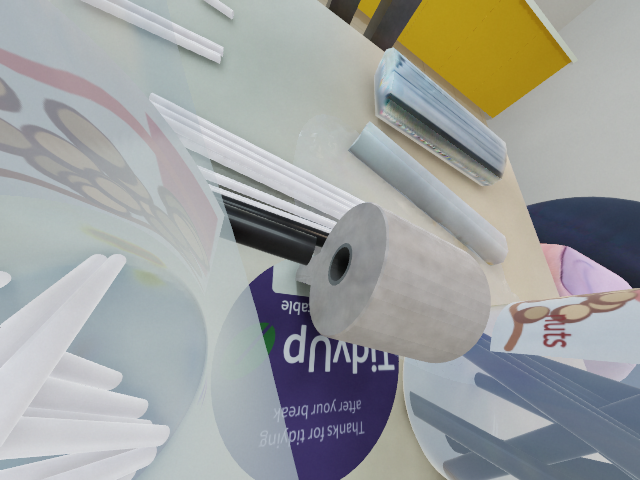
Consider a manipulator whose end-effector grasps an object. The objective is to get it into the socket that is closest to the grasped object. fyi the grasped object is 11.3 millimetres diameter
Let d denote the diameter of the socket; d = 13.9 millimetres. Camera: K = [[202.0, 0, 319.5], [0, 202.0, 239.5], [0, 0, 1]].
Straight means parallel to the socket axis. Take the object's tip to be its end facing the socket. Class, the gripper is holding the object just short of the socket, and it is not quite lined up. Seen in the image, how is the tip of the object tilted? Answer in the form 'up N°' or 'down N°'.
up 2°

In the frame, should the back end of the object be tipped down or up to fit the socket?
up

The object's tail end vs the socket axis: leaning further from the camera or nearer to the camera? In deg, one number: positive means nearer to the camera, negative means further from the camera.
-6

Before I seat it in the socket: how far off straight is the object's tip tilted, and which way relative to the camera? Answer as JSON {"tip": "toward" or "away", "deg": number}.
{"tip": "toward", "deg": 6}
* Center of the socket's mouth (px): (339, 263)
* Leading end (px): (310, 251)
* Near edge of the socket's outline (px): (347, 266)
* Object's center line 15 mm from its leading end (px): (271, 237)
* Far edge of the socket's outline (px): (332, 261)
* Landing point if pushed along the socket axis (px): (339, 262)
